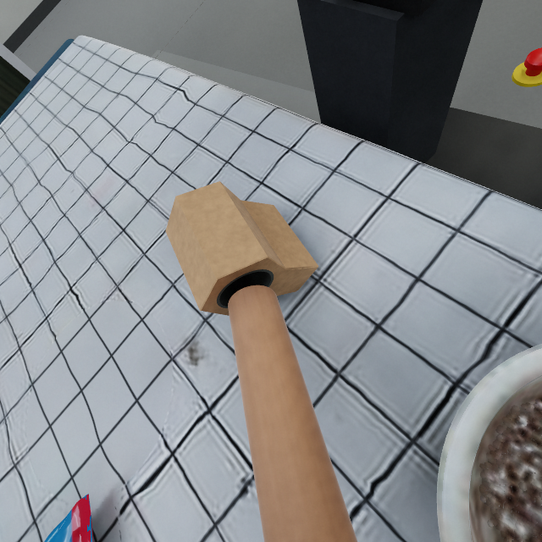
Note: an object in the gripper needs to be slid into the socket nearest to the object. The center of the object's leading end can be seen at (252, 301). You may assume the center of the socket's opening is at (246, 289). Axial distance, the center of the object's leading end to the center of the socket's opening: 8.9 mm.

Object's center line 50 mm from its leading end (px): (275, 396)
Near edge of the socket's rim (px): (239, 278)
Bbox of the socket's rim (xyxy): [219, 271, 271, 306]
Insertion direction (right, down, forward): [-0.47, -0.76, 0.45]
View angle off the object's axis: 51.2°
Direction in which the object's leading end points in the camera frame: [-0.23, -0.68, 0.69]
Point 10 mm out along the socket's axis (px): (254, 304)
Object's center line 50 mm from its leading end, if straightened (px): (301, 391)
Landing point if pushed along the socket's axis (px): (245, 288)

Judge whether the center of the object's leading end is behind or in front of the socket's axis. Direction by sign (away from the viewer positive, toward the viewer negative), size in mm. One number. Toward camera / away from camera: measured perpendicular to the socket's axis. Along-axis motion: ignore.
-2

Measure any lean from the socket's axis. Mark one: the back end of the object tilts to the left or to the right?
left

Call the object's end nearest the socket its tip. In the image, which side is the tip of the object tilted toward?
Right

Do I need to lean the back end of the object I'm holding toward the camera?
No.

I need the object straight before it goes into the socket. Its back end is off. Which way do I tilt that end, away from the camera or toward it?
Away from the camera.
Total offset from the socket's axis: 2 mm
